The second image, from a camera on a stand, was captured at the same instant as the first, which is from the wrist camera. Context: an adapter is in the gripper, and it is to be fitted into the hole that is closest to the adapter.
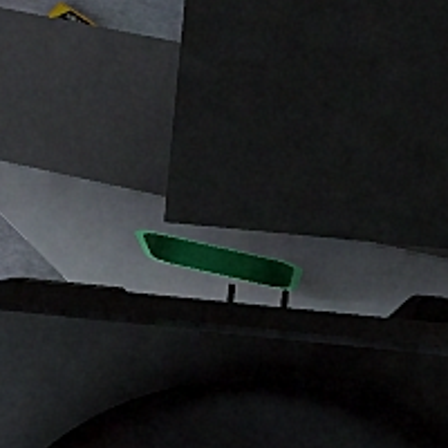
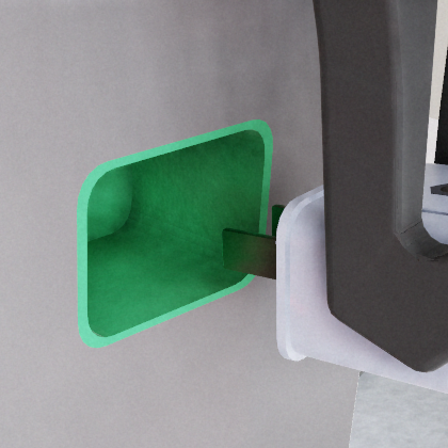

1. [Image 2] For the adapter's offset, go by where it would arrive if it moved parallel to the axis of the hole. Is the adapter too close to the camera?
No.

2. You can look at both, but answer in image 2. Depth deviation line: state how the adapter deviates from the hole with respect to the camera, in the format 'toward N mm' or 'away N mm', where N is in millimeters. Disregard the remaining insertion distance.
away 10.7 mm

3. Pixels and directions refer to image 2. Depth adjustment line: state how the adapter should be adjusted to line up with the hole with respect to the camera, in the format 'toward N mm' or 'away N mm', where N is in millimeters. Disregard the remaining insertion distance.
toward 10.7 mm

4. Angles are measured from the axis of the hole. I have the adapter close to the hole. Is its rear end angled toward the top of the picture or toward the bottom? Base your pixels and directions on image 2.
Top

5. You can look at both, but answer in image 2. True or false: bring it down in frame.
True

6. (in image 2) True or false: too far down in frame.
False

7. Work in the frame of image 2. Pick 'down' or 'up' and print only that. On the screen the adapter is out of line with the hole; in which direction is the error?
up

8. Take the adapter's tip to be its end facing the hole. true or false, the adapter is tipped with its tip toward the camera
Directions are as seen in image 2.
true
